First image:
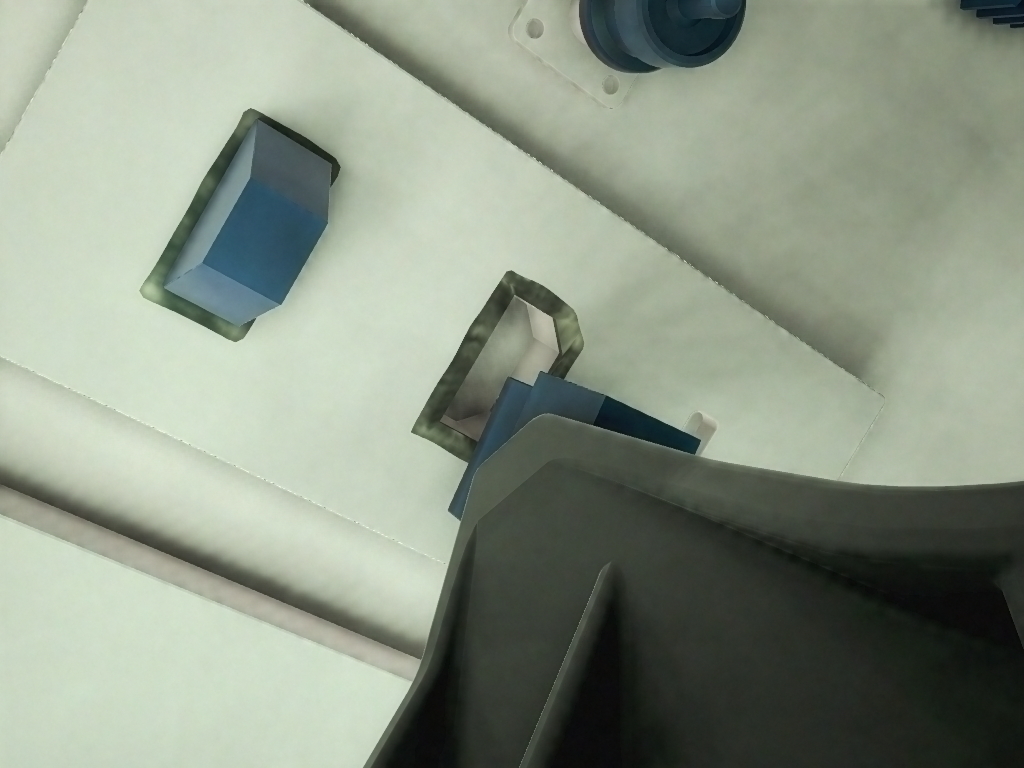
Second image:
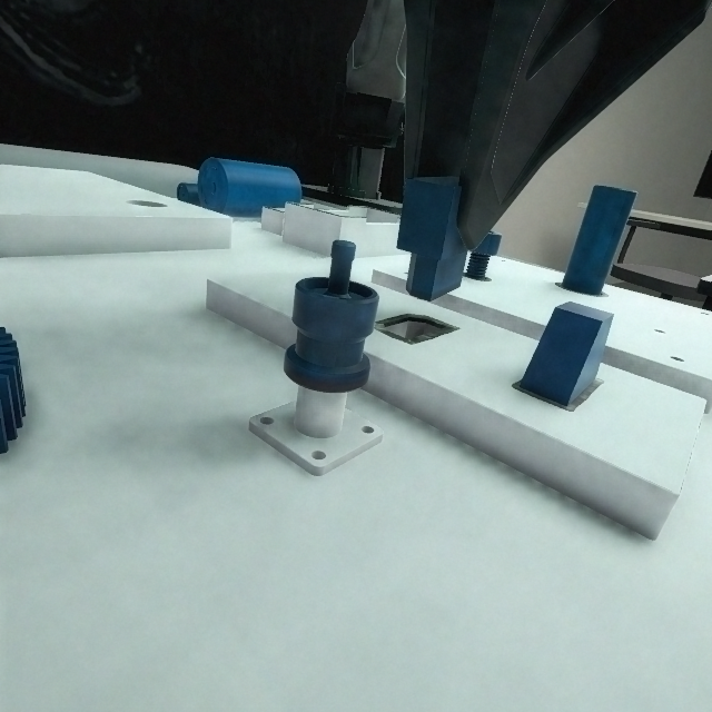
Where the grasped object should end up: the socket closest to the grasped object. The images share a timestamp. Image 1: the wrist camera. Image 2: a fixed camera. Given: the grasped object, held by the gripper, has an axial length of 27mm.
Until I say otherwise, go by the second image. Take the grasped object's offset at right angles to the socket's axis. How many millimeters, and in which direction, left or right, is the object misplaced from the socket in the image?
2.6 mm, right

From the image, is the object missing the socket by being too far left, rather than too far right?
No

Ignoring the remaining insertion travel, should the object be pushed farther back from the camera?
No.

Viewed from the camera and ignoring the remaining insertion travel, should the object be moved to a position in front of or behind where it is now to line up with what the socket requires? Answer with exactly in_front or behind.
in_front

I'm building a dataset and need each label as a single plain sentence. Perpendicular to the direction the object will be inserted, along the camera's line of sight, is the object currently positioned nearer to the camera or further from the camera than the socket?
It is positioned further from the camera.

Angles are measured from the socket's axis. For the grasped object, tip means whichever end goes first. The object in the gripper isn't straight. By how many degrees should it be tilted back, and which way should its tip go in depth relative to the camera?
5°, tip toward the camera

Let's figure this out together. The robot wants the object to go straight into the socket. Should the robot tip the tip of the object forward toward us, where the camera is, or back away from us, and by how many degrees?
Forward toward us, 5 degrees.

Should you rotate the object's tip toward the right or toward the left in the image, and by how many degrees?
Toward the left, 2°

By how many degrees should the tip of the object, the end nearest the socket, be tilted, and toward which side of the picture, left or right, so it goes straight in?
2° to the left
